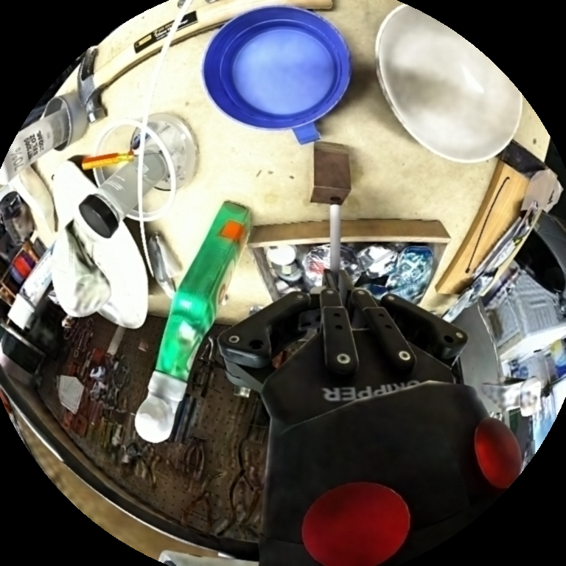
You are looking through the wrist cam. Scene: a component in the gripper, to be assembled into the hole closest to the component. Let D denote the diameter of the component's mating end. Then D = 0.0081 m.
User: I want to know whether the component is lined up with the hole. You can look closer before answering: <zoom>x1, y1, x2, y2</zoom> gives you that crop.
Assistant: <zoom>280, 180, 380, 280</zoom>
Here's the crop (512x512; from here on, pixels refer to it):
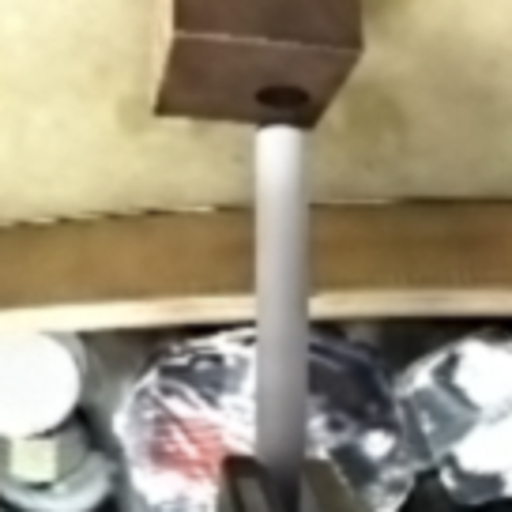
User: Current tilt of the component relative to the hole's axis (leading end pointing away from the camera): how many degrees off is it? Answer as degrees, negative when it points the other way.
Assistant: -2
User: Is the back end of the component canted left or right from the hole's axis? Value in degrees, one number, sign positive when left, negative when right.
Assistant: 0
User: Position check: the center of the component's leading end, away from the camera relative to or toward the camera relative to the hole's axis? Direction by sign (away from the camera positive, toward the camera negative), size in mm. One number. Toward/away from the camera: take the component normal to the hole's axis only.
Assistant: -4
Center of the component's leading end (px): (280, 128)
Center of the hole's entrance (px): (282, 97)
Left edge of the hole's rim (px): (254, 96)
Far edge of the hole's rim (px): (282, 108)
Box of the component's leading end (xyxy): [254, 119, 305, 136]
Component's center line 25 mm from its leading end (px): (282, 279)
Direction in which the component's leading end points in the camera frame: [0.03, -1.00, -0.02]
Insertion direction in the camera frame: [0.05, -1.00, 0.02]
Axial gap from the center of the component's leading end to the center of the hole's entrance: 7 mm
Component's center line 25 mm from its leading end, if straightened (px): (281, 277)
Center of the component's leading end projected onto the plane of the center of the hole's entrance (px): (279, 87)
